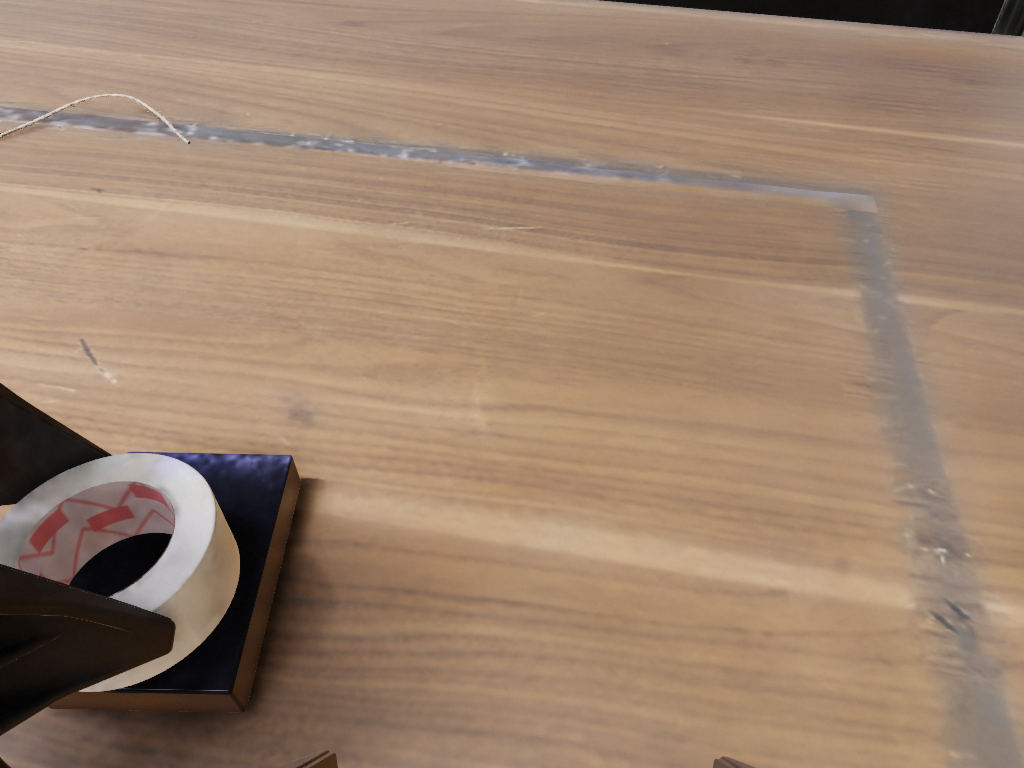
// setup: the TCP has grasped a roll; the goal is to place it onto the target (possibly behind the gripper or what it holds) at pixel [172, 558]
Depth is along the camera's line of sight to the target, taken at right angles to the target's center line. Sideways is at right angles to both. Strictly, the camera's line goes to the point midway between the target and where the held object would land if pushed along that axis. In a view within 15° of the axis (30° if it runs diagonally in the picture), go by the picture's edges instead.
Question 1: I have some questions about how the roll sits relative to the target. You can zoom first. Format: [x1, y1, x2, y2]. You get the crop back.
[0, 188, 580, 768]
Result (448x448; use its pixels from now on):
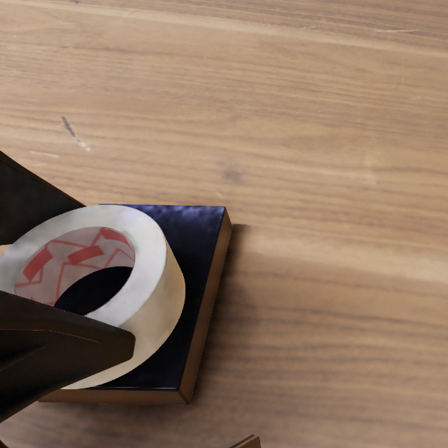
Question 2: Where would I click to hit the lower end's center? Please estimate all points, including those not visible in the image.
(103, 309)
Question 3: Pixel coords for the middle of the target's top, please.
(133, 285)
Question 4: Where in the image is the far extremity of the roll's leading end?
(69, 262)
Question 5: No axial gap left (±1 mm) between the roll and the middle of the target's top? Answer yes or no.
no
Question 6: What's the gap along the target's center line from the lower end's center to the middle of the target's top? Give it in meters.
0.0165 m
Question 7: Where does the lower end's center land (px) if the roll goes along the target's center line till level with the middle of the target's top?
(116, 326)
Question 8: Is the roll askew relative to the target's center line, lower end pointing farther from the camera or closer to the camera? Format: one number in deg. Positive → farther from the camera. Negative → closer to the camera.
-4
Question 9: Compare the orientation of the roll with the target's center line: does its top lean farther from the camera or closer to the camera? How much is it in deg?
farther, 4°
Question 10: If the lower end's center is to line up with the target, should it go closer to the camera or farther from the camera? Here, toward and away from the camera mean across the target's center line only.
farther
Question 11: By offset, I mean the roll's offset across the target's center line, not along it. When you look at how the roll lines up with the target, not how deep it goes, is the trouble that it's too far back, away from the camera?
No
